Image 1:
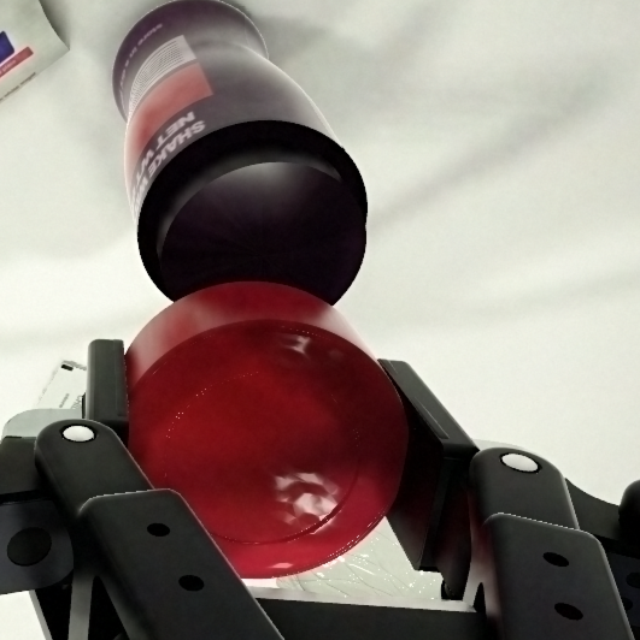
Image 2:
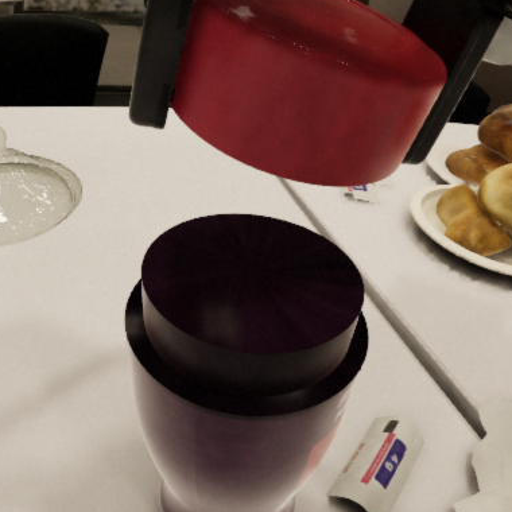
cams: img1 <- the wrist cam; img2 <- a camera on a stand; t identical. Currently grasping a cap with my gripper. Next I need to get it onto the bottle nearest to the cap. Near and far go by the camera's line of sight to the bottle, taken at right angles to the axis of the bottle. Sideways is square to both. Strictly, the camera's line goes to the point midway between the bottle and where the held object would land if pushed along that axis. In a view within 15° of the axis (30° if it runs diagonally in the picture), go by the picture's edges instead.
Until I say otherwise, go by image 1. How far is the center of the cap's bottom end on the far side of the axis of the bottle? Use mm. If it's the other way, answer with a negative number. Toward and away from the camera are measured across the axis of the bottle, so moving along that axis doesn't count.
11.9
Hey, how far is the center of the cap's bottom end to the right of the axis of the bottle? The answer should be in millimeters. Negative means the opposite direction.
-13.0
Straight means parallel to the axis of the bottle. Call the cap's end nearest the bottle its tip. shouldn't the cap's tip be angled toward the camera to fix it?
yes
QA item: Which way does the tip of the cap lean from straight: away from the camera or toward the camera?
The tip leans 16° away from the camera.
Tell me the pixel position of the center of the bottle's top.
(263, 255)
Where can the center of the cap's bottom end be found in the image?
(244, 405)
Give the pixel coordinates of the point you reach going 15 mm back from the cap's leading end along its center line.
(255, 444)
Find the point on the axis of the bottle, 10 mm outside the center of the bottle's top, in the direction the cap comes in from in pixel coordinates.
(274, 282)
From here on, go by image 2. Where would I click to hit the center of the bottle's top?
(254, 270)
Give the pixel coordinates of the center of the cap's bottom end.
(288, 103)
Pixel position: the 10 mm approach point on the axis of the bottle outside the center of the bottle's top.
(260, 224)
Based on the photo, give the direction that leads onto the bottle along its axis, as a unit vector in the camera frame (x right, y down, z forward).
[-0.18, 0.90, 0.40]
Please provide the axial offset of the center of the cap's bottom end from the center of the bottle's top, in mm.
27.6
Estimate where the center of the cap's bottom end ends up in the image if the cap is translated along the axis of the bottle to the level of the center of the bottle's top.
(268, 224)
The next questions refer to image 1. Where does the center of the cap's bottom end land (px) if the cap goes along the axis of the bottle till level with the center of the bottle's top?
(218, 319)
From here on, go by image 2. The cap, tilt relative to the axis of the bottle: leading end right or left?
left
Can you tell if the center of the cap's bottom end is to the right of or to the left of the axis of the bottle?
right
